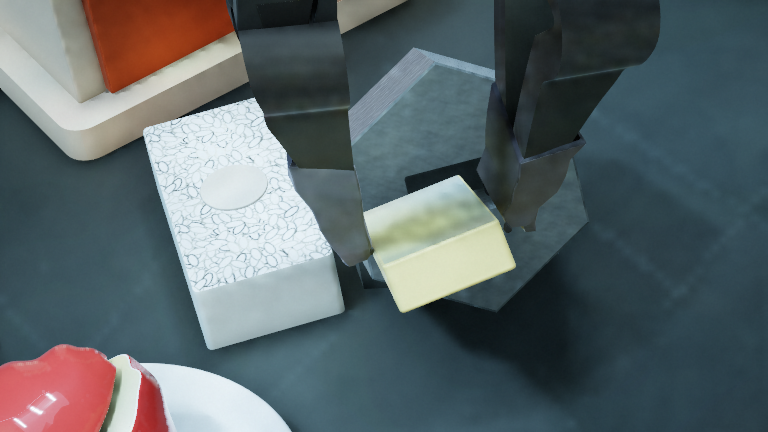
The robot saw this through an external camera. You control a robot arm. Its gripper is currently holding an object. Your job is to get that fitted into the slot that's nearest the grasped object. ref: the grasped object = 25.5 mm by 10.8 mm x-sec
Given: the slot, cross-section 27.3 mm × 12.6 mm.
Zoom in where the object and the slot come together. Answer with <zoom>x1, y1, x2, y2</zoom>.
<zoom>180, 0, 590, 410</zoom>
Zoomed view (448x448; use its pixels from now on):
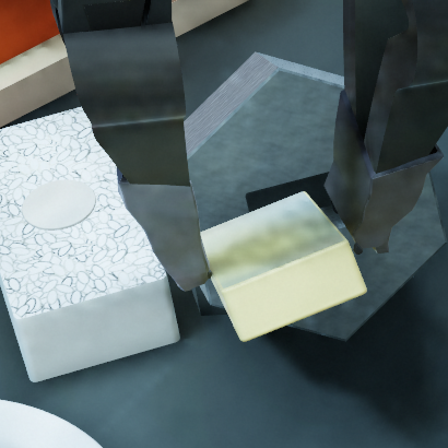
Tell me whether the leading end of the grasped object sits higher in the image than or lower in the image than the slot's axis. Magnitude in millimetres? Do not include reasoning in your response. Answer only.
Lower, 4.8 mm
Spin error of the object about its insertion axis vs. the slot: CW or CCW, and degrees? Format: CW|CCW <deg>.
CCW 7
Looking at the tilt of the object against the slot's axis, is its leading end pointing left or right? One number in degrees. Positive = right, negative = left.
1
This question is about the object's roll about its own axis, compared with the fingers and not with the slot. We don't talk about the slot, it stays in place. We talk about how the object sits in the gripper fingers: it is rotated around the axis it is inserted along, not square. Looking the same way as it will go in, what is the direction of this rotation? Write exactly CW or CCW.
CCW
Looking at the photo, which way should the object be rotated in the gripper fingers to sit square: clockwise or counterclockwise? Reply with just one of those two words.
clockwise
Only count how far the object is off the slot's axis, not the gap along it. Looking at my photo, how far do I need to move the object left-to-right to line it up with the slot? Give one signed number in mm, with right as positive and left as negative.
+12.9 mm
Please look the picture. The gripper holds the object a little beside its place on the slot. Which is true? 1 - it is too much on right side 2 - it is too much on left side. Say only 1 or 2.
2
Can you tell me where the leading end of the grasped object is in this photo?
[258, 235]
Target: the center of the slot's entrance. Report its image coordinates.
[312, 205]
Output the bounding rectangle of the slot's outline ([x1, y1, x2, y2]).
[244, 161, 380, 249]
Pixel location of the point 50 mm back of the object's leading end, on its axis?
[281, 270]
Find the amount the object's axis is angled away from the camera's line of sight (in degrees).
9°
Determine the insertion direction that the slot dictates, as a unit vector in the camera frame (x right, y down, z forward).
[-0.09, -0.13, 0.99]
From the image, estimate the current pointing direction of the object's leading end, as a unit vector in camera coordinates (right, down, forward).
[-0.08, -0.14, 0.99]
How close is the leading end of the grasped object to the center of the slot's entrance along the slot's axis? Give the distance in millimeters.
Hard to tell when looking along the axis: roughly 0 to 60 mm. A look from the side would help.
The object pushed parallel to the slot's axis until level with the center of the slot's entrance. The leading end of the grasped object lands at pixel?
[253, 228]
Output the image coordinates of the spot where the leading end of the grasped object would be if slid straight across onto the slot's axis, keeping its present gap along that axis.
[319, 212]
